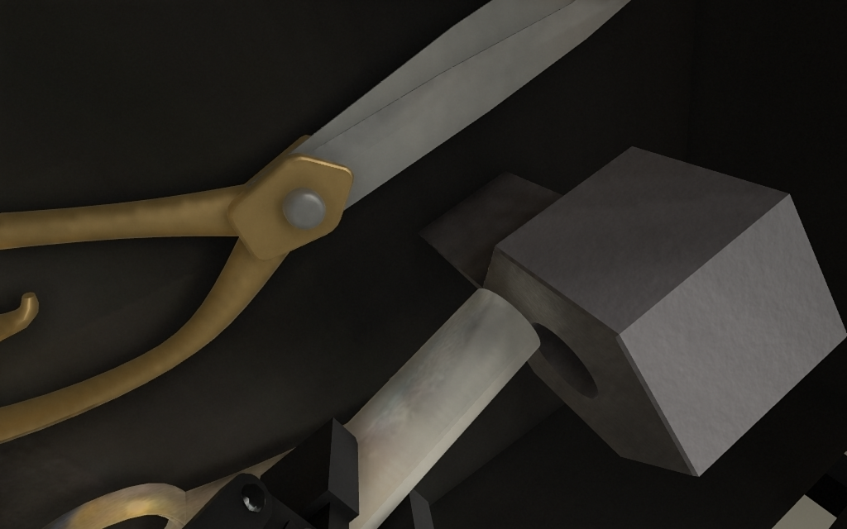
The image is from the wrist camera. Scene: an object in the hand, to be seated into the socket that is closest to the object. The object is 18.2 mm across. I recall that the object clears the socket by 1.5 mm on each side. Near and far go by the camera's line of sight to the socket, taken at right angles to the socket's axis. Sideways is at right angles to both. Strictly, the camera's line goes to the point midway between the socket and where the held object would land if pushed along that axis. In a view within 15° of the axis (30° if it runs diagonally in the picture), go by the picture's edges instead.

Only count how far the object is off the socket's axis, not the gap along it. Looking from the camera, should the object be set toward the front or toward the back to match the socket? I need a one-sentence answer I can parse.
It should be set toward the back.
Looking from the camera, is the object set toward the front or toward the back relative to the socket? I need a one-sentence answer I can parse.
It is set toward the front.
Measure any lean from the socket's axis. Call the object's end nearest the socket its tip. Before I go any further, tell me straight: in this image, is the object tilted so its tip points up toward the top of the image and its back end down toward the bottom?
Yes
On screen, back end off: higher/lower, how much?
Lower, 9°
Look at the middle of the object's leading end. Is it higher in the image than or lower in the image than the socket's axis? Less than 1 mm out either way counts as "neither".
higher
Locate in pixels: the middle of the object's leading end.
[508, 317]
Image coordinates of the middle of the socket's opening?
[561, 360]
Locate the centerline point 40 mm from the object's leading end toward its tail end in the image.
[377, 456]
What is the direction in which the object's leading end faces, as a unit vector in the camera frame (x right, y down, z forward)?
[0.70, -0.68, 0.21]
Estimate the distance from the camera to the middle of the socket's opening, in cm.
10.0 cm
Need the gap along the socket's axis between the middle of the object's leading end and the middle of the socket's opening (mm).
5.0 mm
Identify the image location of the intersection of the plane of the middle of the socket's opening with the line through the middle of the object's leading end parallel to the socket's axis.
[525, 303]
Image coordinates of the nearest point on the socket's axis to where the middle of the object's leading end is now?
[545, 373]
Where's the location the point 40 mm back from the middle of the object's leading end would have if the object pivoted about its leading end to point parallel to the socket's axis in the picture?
[359, 431]
